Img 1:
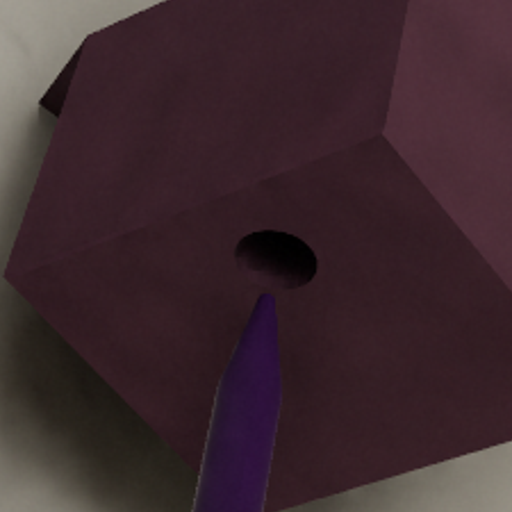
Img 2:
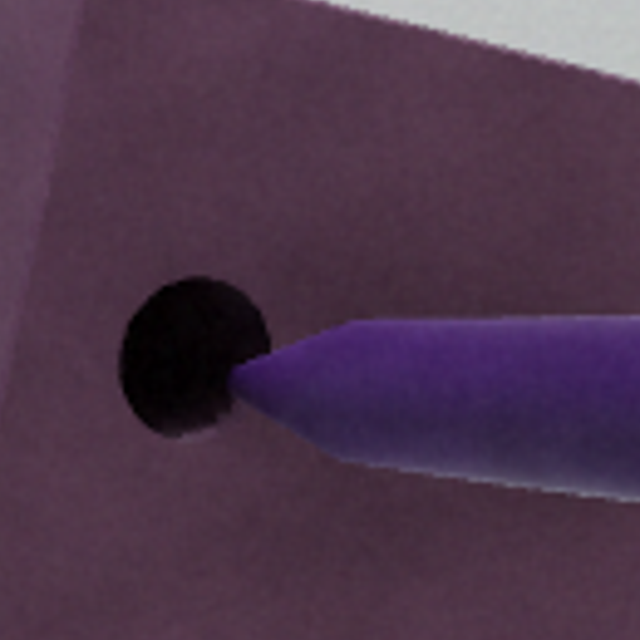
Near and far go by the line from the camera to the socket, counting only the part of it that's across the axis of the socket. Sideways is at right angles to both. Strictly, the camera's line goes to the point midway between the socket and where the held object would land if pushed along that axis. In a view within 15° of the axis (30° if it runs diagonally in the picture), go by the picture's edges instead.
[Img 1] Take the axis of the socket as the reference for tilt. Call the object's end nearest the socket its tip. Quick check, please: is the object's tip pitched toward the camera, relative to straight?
No

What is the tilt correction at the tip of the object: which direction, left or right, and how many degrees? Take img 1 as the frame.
Right, 2°

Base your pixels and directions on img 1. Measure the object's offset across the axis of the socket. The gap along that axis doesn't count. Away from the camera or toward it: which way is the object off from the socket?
away

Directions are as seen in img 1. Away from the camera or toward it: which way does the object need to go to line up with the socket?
toward

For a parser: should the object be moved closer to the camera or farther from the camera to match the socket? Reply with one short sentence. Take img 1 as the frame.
It should be moved closer to the camera.
